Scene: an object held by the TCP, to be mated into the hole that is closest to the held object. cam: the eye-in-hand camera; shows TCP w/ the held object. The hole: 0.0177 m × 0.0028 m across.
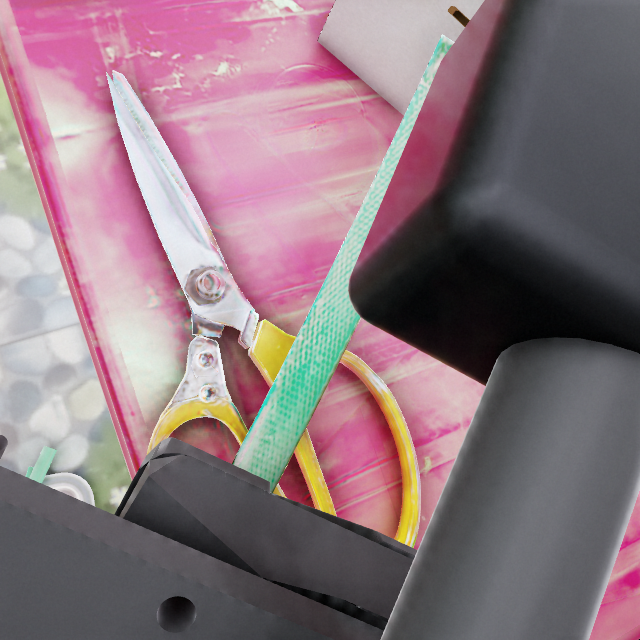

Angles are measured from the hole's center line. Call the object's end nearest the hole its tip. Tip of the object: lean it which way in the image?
Right
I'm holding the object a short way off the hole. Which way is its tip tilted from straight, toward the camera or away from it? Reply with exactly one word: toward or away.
toward
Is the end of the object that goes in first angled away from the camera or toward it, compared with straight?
toward
